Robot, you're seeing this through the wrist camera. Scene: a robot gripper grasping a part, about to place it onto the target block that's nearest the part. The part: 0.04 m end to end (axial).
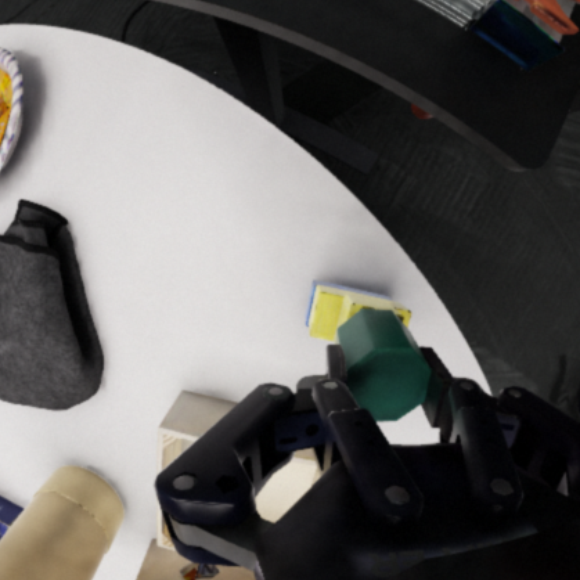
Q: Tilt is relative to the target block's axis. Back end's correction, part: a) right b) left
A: a

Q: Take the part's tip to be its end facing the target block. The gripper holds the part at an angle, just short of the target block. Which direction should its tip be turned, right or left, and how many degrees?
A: Left, 2 degrees

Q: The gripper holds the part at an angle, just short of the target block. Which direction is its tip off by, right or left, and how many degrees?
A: Right, 2 degrees

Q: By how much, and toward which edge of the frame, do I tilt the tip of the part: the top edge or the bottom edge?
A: 10° toward the bottom edge

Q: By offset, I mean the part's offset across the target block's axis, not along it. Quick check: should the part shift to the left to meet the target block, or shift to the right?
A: It should shift to the right.

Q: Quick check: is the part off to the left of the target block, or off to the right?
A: It's off to the left.
